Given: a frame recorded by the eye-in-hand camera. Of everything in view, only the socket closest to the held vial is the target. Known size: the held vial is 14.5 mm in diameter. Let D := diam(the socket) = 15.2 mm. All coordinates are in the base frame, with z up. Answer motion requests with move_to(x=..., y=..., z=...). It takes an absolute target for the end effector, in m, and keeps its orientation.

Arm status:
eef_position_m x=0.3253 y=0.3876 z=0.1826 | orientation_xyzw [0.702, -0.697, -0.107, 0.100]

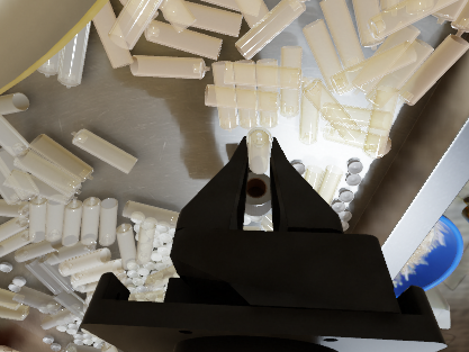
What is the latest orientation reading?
[0.702, -0.697, -0.107, 0.100]
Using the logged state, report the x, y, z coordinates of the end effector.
x=0.3253 y=0.3876 z=0.1826
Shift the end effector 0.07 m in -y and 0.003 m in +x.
move_to(x=0.3283, y=0.3176, z=0.1826)
